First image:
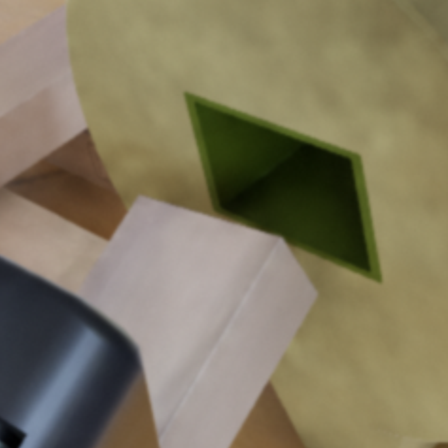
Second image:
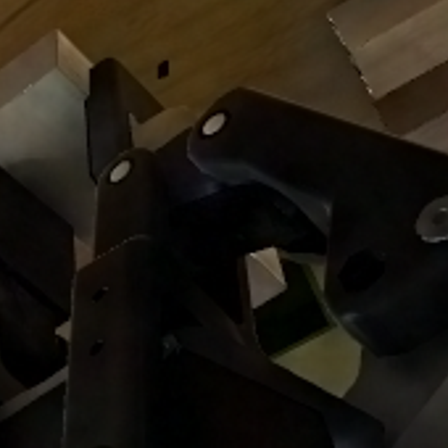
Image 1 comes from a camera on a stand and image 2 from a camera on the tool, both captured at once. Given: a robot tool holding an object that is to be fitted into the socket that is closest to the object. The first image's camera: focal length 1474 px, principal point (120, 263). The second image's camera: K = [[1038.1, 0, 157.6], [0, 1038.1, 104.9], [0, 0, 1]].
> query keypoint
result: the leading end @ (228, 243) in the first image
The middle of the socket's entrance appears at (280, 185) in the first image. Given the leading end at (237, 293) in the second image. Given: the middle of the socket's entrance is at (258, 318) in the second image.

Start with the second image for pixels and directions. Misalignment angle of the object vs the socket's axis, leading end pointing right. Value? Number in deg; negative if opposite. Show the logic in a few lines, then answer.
Leading end at (237, 293)
50 mm back along its center line: (95, 162)
If it were straight, that would be at (139, 206)
The difference has a component of 53.6 px left
At about 4.66 px/mm, that's 53.6 / 4.66 = 11.5 mm
Its rear end leans asin(11.5 / 50) = 13° that way, so its leading end points right
Answer: 13

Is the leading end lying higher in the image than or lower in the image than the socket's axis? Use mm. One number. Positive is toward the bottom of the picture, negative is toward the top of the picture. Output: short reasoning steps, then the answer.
Leading end at (237, 293), socket at (258, 318)
Gap along the axis ≈ 11.0 mm
Pushed straight in, it lands at (254, 308)
Its miss has a component of 10.1 px toward the top of the picture
Scale that way ≈ 4.12 px/mm
Offset = 10.1 / 4.12 = 2.5 mm
Answer: -2.5

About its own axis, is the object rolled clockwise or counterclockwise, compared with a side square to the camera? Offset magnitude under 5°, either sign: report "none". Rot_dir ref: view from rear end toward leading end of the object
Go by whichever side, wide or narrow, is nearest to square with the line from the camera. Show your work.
Across its leading end, its midline runs from (194, 319) to (281, 266)
Square to the camera, that would run from (201, 333) to (273, 253)
So it's rolled about 24° clockwise
Answer: clockwise

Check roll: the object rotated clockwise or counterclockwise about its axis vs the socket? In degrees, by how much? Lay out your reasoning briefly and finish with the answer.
Across its leading end, its midline runs from (194, 319) to (281, 266)
Matched to the socket, that would run from (194, 321) to (280, 265)
So it's rolled about 2° clockwise
Answer: clockwise, 2°

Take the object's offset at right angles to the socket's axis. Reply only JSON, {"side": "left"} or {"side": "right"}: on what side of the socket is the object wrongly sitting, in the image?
{"side": "left"}

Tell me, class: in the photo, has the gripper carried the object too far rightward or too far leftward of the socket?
It has carried it too far leftward.

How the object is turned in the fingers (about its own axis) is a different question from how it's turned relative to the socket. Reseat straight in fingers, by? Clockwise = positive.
-2°

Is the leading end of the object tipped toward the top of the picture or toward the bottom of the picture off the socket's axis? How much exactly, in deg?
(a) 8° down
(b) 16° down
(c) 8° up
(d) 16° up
b

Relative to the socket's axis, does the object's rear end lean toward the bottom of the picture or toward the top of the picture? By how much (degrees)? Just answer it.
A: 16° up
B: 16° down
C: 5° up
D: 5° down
A
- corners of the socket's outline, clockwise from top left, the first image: (193, 101), (351, 158), (371, 273), (220, 208)
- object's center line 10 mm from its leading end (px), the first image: (191, 303)
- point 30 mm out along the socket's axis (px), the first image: (122, 308)
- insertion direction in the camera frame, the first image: [0.72, -0.55, 0.42]
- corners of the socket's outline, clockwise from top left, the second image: (191, 312), (296, 255), (329, 325), (218, 383)
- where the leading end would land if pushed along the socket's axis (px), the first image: (283, 199)

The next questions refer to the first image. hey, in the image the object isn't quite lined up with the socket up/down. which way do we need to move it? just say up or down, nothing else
up

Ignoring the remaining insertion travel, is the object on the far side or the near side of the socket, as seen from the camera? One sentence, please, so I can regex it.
It is on the far side.

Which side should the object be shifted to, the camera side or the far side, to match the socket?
The camera side, 1.8 mm.
